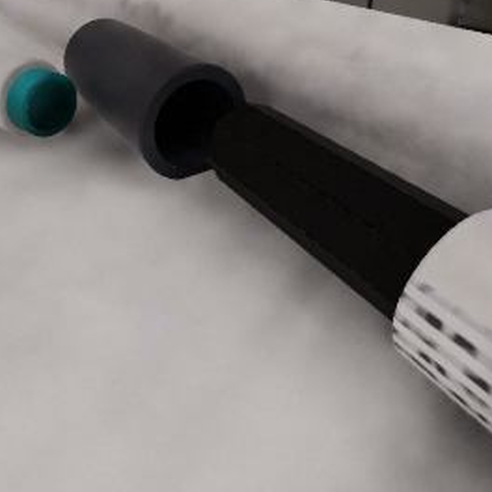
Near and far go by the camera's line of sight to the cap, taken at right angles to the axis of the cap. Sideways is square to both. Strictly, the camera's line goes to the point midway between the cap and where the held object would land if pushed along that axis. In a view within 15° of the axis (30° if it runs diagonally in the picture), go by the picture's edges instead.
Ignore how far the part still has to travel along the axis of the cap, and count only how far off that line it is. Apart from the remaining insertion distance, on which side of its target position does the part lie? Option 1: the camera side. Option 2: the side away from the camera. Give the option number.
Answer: 2

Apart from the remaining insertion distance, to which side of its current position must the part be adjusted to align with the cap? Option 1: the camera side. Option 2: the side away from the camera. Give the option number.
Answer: 1

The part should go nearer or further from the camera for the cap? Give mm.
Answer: Nearer, 4.2 mm.
